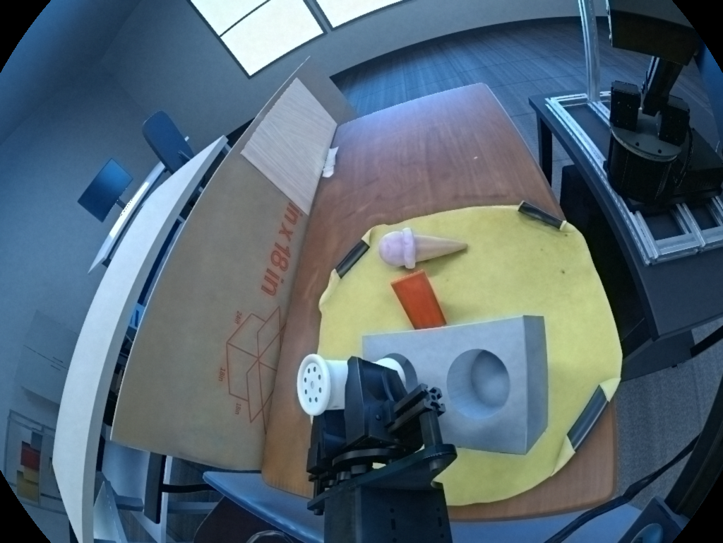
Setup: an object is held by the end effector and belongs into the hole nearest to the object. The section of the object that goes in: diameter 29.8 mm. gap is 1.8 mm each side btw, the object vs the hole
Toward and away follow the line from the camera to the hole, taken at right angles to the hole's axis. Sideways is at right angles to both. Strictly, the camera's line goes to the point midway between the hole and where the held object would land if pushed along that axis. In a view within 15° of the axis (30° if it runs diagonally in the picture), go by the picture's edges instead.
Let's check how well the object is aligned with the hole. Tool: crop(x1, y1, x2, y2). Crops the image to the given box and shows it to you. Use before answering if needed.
crop(260, 310, 460, 510)
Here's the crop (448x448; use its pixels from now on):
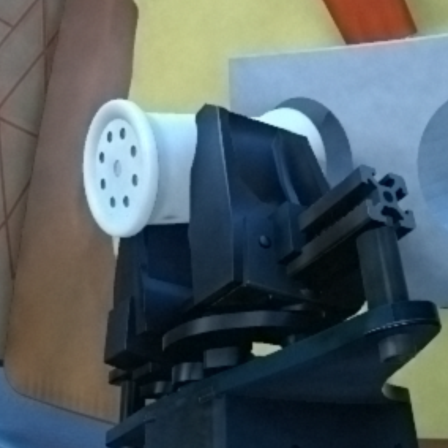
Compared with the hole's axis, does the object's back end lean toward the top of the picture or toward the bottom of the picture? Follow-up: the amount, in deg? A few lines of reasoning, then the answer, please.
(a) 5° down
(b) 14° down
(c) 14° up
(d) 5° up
Leading end at (285, 164)
30 mm back along its center line: (188, 168)
If it were straight, that would be at (191, 179)
The difference has a component of 11.5 px toward the top of the picture
At about 4.3 px/mm, that's 11.5 / 4.3 = 2.7 mm
Its back end leans asin(2.7 / 30) = 5° that way, so its leading end points toward the bottom of the picture
=> d
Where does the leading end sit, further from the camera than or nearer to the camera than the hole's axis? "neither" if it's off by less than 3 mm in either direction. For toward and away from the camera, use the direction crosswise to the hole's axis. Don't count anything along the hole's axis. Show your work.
Leading end at (285, 164), hole at (301, 161)
Gap along the axis ≈ 2.4 mm
Pushed straight in, it lands at (291, 163)
Its miss has a component of 10.3 px further from the camera
Scale that way ≈ 2.77 px/mm
Offset = 10.3 / 2.77 = 3.7 mm
=> Further
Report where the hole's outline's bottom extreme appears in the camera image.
(312, 224)
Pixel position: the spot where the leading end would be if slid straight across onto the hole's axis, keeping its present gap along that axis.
(295, 162)
